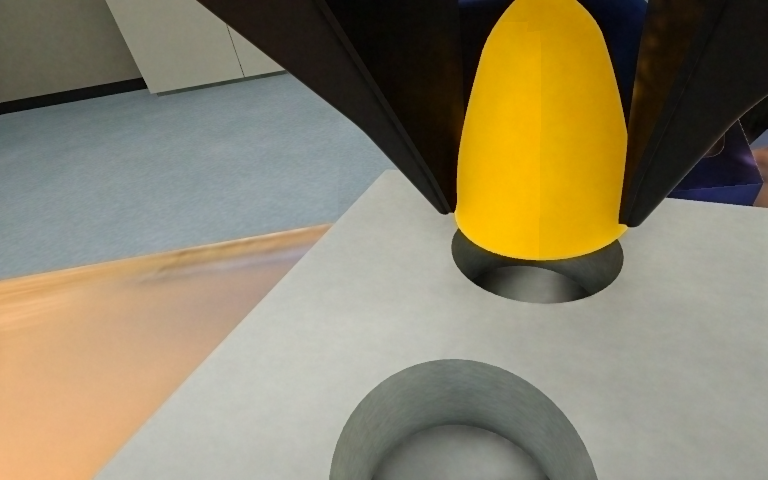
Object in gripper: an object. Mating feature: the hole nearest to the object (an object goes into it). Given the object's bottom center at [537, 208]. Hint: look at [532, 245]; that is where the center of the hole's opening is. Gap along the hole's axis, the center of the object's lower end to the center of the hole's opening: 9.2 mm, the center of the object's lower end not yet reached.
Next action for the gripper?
Tilt the object's rear end 3.9° to the right, pivoting on its bottom. Then slide it straight in.
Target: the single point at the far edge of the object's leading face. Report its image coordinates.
[541, 168]
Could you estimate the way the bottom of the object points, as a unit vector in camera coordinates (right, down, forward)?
[0.21, 0.79, 0.58]
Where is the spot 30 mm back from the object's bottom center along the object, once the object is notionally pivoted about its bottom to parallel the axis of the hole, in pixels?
[553, 47]
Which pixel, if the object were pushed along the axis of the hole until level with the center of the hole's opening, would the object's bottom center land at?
[534, 244]
